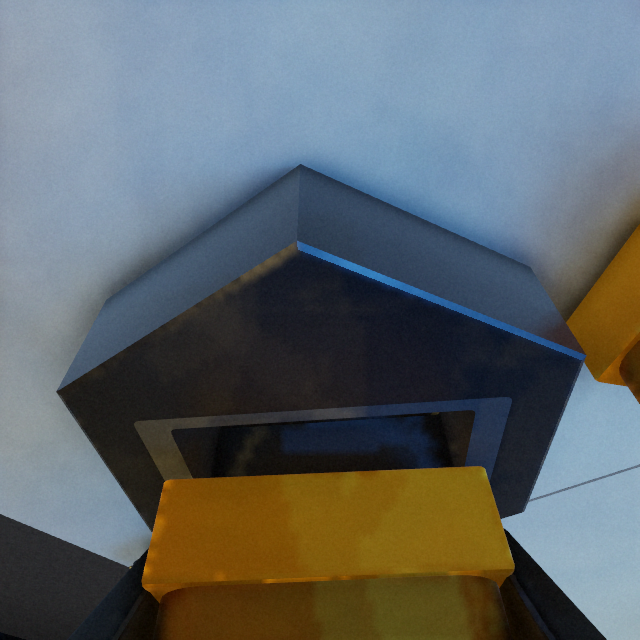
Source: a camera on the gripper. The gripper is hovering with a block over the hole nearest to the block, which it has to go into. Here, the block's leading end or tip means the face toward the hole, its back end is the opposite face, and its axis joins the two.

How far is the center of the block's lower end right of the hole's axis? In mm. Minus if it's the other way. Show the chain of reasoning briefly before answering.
Leading end at [326, 507], hole at [326, 463]
Gap along the axis ≈ 9.5 mm
Pushed straight in, it lands at [325, 468]
Its miss has a component of 1.3 px left
Scale that way ≈ 4.36 px/mm
Offset = 1.3 / 4.36 = 0.3 mm
So: -0.3
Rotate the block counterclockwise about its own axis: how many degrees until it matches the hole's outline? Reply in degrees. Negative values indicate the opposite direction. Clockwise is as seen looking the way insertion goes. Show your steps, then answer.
Across its leading end, its midline runs from [181, 514] to [471, 501]
Matched to the hole, that would run from [183, 516] to [472, 498]
So it's rolled about 3° clockwise
So: 3
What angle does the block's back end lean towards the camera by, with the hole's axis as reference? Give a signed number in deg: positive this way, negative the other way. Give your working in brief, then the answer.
Leading end at [326, 507]
20 mm back along its center line: [330, 613]
If it were straight, that would be at [328, 612]
The difference has a component of 2.1 px away from the camera
At about 1.94 px/mm, that's 2.1 / 1.94 = 1.1 mm
Its back end leans asin(1.1 / 20) = 3° that way, so its leading end points towards the camera
So: -3
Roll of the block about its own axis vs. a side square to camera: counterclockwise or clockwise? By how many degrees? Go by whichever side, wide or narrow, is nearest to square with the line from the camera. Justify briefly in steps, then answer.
Across its leading end, its midline runs from [181, 514] to [471, 501]
Square to the camera, that would run from [181, 513] to [470, 502]
So it's rolled about 1° counterclockwise
So: Counterclockwise, 1°
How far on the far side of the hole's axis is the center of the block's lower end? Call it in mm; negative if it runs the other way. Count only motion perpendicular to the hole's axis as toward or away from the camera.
2.3
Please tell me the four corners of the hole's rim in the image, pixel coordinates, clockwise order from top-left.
[169, 429], [476, 409], [459, 491], [206, 506]
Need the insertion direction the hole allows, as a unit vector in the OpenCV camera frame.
[-0.01, -0.65, 0.76]
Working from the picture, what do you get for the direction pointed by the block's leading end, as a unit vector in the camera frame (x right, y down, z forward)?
[-0.03, -0.69, 0.73]
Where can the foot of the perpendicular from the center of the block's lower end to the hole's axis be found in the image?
[327, 502]
